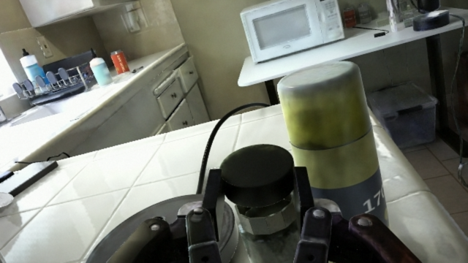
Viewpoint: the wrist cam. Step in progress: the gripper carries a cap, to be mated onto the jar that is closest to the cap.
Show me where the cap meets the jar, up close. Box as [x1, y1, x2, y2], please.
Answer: [190, 123, 330, 263]
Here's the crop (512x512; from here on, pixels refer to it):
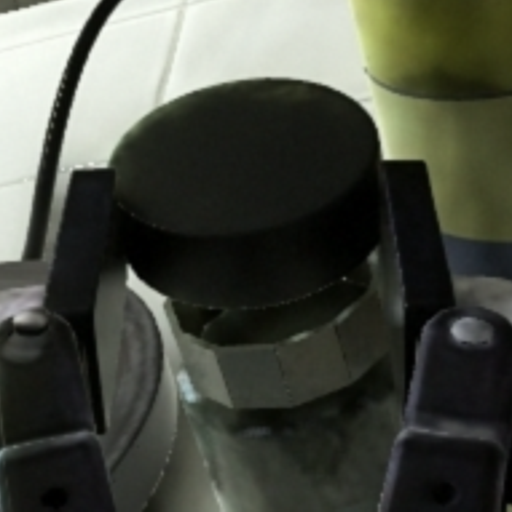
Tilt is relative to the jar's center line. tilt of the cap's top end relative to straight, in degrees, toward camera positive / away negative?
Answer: +9°
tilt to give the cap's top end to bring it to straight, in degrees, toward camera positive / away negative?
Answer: -9°
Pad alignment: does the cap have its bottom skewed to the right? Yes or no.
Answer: Yes
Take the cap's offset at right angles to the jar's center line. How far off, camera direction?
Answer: 1.9 mm too close to the camera.
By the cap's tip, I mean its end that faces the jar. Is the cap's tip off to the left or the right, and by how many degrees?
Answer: The left, 4°
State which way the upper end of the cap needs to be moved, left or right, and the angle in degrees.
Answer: Left, 4 degrees
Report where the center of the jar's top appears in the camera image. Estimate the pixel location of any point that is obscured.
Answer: (274, 281)
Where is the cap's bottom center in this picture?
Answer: (254, 221)
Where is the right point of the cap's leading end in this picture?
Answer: (386, 187)
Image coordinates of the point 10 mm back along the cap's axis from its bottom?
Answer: (243, 172)
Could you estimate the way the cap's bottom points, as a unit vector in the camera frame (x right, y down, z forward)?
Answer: [0.21, 0.85, 0.47]
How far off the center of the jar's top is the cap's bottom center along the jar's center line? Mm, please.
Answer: 13.0 mm
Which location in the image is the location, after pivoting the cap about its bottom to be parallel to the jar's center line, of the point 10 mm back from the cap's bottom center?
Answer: (237, 168)
